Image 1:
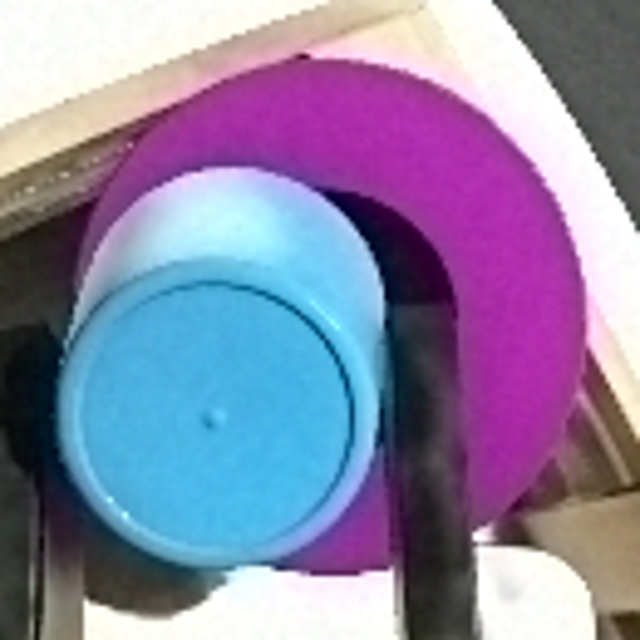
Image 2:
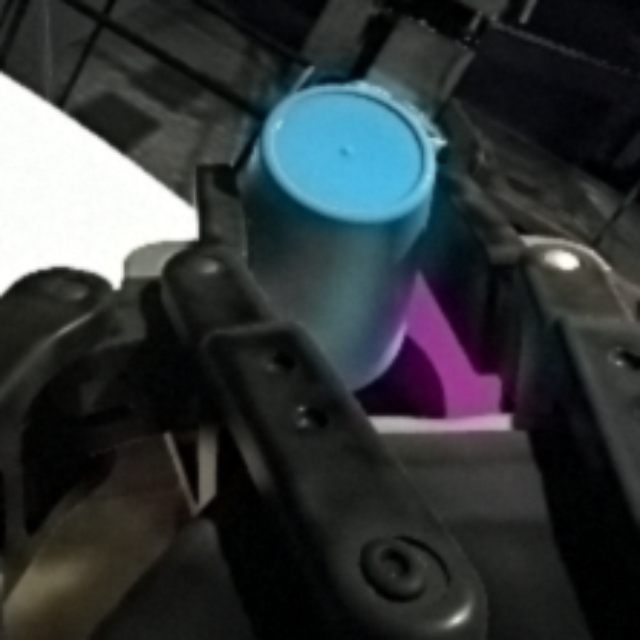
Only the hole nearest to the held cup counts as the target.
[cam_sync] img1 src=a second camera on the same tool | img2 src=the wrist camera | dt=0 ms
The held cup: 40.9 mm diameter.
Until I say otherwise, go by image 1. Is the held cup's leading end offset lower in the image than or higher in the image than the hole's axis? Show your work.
Leading end at [233, 320], hole at [322, 324]
Gap along the axis ≈ 33.6 mm
Pushed straight in, it lands at [273, 295]
Its miss has a component of 28.8 px toward the top of the picture
Scale that way ≈ 6.19 px/mm
Offset = 28.8 / 6.19 = 4.7 mm
Answer: Higher

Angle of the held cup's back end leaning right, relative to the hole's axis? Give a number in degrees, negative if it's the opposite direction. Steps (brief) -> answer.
Leading end at [233, 320]
50 mm back along its center line: [215, 412]
If it were straight, that would be at [131, 384]
The difference has a component of 81.2 px right
At about 10.23 px/mm, that's 81.2 / 10.23 = 7.9 mm
Its back end leans asin(7.9 / 50) = 9° that way, so its leading end points left
Answer: 9

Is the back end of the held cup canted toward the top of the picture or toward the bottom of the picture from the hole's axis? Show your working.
Leading end at [233, 320]
50 mm back along its center line: [215, 412]
If it were straight, that would be at [131, 384]
The difference has a component of 27.0 px toward the bottom of the picture
At about 10.39 px/mm, that's 27.0 / 10.39 = 2.6 mm
Its back end leans asin(2.6 / 50) = 3° that way, so its leading end points toward the top of the picture
Answer: Down

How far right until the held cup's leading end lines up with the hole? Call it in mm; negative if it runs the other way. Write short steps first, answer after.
Leading end at [233, 320], hole at [322, 324]
Gap along the axis ≈ 33.6 mm
Pushed straight in, it lands at [273, 295]
Its miss has a component of 48.9 px left
Scale that way ≈ 6.17 px/mm
Offset = 48.9 / 6.17 = 7.9 mm
Answer: 7.9
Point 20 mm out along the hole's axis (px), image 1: [305, 341]
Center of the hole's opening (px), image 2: [349, 397]
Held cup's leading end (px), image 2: [307, 303]
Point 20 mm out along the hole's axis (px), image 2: [348, 354]
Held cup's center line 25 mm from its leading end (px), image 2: [324, 239]
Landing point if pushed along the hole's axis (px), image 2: [313, 379]
